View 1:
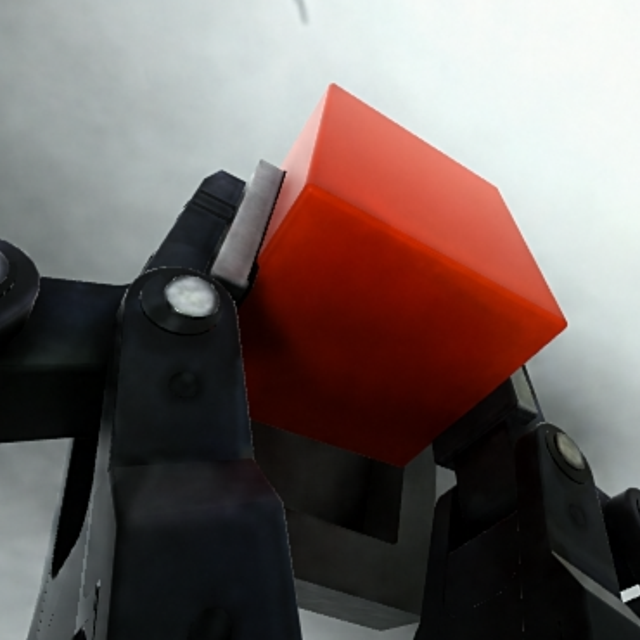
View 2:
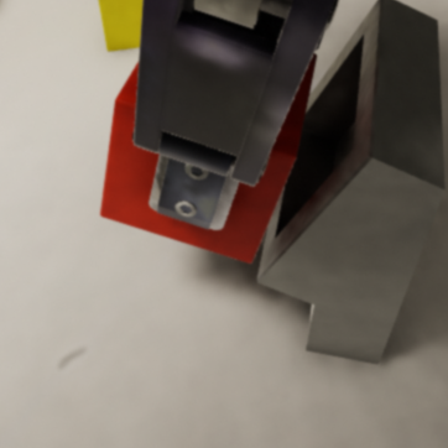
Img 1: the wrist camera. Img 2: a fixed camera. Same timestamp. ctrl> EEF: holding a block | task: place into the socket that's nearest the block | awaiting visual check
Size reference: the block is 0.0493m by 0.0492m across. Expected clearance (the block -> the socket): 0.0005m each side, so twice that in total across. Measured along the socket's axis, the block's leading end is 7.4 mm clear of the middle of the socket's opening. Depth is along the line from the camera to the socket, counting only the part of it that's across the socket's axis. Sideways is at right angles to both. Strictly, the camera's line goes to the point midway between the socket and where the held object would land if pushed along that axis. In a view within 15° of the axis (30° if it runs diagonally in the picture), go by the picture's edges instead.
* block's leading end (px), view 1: x=311, y=340
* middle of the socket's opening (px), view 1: x=320, y=393
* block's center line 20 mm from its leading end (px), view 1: x=355, y=285
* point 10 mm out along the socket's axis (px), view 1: x=339, y=374
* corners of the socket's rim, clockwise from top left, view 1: x=259, y=273, x=415, y=348, x=397, y=546, x=165, y=466
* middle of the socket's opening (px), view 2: x=319, y=135
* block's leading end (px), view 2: x=285, y=157
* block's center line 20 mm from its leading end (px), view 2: x=224, y=138
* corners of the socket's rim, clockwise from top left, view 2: x=364, y=33, x=352, y=149, x=274, y=239, x=296, y=126
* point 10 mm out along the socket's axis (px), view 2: x=291, y=123
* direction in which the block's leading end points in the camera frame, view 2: [0.95, 0.31, 0.02]
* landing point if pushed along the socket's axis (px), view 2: x=306, y=166
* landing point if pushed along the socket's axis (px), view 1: x=298, y=355
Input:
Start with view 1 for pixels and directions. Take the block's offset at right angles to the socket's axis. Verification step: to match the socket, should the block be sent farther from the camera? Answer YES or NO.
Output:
NO
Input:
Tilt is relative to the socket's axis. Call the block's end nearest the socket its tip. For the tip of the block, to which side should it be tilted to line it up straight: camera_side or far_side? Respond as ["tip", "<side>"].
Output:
["tip", "far_side"]
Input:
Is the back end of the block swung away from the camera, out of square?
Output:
Yes
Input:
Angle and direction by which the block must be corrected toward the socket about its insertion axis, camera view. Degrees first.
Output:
5° clockwise
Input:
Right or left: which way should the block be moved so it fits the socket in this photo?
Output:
right
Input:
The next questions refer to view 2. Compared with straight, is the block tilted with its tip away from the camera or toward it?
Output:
It's tilted with its tip toward the camera.
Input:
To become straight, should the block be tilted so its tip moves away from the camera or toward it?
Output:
It should be tilted so its tip moves away from the camera.
